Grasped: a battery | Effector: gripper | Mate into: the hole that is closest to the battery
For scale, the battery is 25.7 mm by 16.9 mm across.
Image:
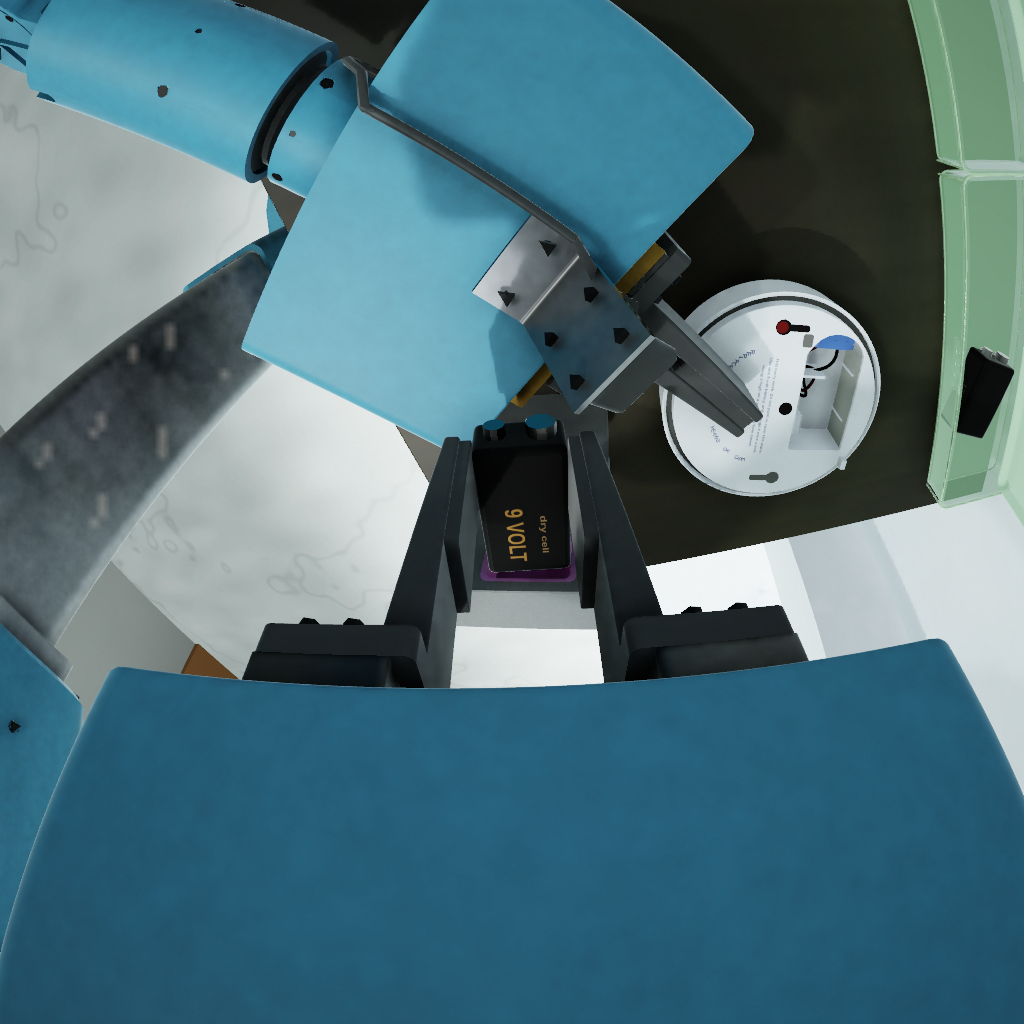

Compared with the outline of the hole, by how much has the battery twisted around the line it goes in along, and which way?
Anticlockwise, 7°.

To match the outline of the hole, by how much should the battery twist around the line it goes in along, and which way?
Clockwise, 7°.

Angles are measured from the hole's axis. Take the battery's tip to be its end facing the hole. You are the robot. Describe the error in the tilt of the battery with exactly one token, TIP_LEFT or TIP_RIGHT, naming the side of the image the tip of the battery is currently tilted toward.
TIP_LEFT

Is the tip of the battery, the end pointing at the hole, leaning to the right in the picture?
No

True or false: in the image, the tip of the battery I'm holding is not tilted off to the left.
False

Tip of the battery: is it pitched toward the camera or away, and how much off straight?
Toward, 3°

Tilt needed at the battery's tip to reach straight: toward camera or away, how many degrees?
Away, 3°

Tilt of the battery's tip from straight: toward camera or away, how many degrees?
Toward, 3°
